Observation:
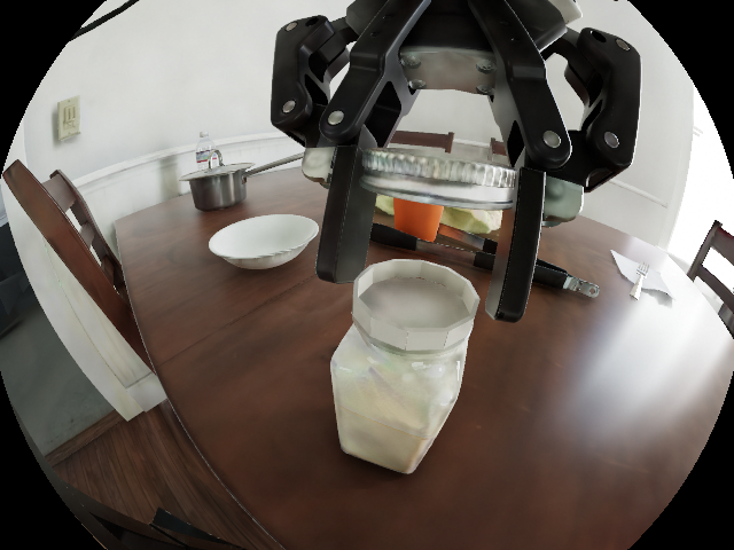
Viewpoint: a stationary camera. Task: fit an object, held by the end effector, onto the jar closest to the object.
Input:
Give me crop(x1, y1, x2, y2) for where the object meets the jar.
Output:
crop(270, 130, 550, 410)
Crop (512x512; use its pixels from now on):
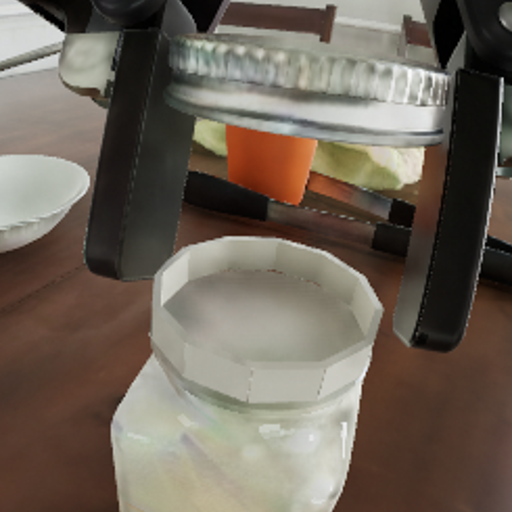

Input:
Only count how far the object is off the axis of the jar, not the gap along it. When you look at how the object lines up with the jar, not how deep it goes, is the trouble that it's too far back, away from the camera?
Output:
Yes

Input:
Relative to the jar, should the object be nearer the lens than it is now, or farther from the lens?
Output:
Nearer

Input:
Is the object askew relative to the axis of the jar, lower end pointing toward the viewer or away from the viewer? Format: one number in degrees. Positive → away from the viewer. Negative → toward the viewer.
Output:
-1
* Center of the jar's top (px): (268, 289)
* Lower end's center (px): (306, 108)
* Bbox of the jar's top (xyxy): [152, 236, 382, 369]
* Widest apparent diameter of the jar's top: 232 px
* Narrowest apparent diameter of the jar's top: 130 px
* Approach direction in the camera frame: [-0.03, 0.86, 0.51]
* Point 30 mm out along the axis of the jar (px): (292, 105)

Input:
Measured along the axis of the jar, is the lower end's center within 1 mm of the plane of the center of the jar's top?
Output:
No
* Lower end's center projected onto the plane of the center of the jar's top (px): (285, 263)
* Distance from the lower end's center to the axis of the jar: 9.6 mm
